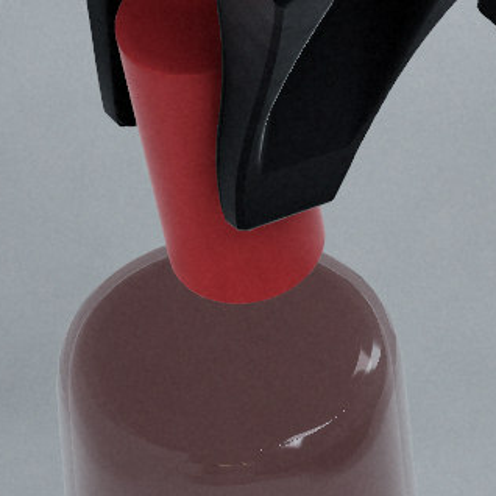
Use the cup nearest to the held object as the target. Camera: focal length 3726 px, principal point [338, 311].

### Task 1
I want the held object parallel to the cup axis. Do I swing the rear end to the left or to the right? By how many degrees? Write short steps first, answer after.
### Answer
Leading end at [247, 244]
50 mm back along its center line: [204, 49]
If it were straight, that would be at [230, 27]
The difference has a component of 27.4 px to the left
At about 6.01 px/mm, that's 27.4 / 6.01 = 4.6 mm
Its rear end leans asin(4.6 / 50) = 5° that way, so its leading end points to the right
Answer: right, 5°
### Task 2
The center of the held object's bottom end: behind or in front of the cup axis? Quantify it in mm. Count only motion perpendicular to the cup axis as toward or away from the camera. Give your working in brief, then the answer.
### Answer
Leading end at [247, 244], cup at [227, 337]
Gap along the axis ≈ 3.4 mm
Pushed straight on, it lands at [248, 259]
Its miss has a component of 76.4 px away from the viewer
Scale that way ≈ 3.97 px/mm
Offset = 76.4 / 3.97 = 19.2 mm
Answer: behind, 19.2 mm
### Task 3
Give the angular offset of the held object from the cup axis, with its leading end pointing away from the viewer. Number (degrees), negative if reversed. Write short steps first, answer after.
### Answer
Leading end at [247, 244]
50 mm back along its center line: [204, 49]
If it were straight, that would be at [230, 27]
The difference has a component of 18.0 px toward the viewer
At about 3.87 px/mm, that's 18.0 / 3.87 = 4.7 mm
Its rear end leans asin(4.7 / 50) = 5° that way, so its leading end points away from the viewer
Answer: 5
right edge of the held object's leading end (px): [325, 233]
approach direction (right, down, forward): [0.04, 0.71, 0.70]
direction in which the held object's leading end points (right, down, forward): [0.12, 0.64, 0.76]
